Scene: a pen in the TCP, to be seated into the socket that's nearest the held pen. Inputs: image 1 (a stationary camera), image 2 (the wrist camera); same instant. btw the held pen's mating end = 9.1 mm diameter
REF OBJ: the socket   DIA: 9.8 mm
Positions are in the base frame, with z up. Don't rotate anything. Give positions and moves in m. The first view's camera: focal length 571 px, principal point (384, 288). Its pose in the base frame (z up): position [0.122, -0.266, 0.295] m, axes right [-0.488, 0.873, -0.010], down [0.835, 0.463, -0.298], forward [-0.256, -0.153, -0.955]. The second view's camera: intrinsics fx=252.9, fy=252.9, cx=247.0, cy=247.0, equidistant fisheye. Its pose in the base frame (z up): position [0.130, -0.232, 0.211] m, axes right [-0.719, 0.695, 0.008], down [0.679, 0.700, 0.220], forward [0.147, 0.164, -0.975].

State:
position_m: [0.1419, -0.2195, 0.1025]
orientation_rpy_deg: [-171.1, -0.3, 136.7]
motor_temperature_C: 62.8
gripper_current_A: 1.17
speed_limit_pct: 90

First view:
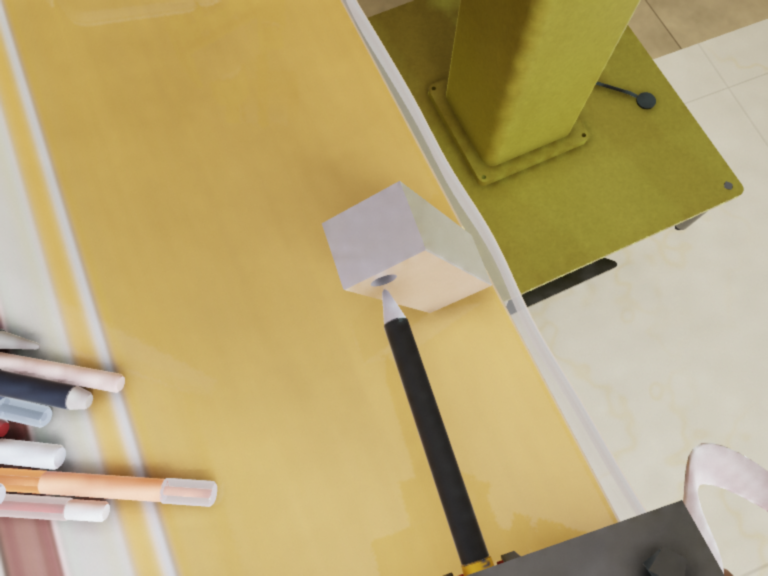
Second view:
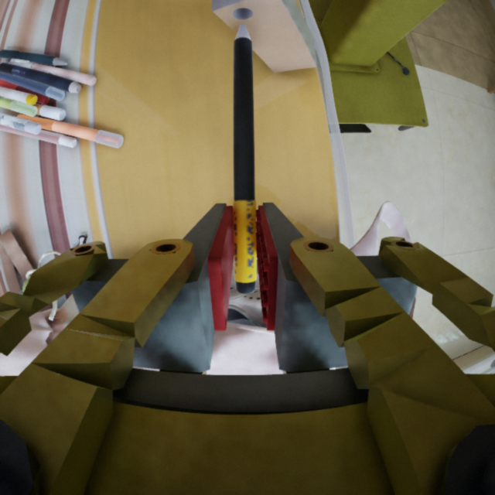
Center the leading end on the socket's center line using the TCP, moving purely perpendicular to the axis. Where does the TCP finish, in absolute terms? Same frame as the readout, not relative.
[0.1418, -0.2194, 0.1108]
